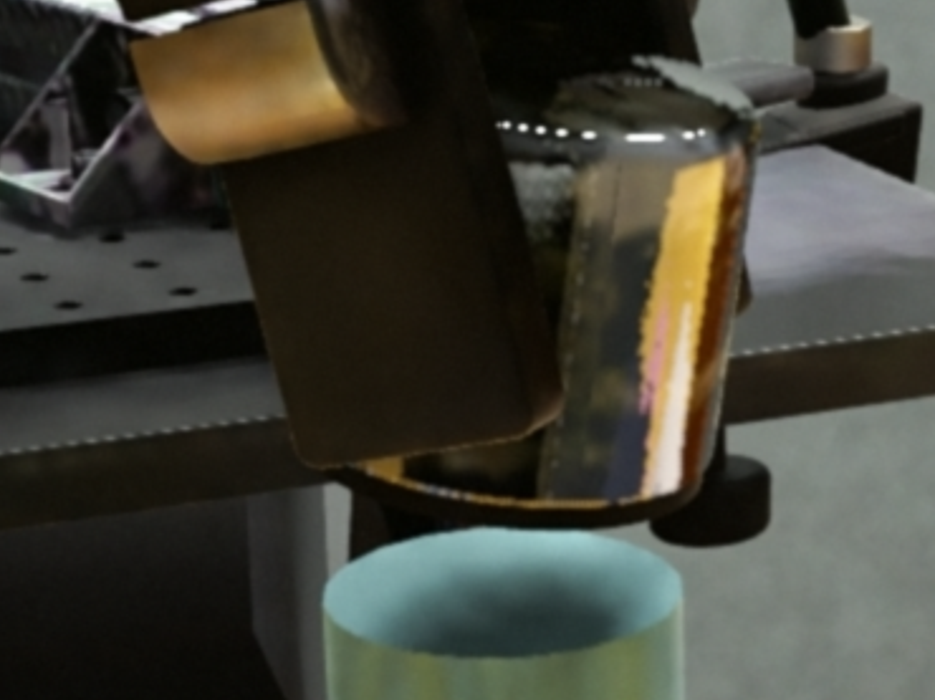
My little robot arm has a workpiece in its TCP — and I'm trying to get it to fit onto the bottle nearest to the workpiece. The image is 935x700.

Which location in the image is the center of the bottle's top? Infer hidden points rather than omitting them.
[502, 587]
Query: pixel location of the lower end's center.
[497, 452]
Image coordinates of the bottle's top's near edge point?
[504, 655]
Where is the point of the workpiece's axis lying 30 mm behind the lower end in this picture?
[533, 119]
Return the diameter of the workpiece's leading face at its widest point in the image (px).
414 px
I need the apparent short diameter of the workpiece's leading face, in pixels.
150 px
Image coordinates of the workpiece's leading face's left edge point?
[289, 432]
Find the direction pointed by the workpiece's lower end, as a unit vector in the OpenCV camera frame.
[-0.12, 0.90, 0.42]
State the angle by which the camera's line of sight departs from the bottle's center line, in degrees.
69°
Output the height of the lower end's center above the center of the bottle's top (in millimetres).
12.6 mm
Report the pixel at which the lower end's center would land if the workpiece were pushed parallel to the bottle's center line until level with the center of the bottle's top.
[499, 587]
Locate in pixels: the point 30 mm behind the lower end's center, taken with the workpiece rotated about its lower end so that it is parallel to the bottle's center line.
[490, 113]
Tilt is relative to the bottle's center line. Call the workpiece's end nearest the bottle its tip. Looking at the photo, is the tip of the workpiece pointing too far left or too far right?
It's pointing too far left.
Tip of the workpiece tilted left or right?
Left
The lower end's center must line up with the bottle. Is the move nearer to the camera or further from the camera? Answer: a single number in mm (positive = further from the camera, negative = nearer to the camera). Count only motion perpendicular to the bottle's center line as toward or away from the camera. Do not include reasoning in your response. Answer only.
0.0
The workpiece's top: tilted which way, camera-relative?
Toward the camera.
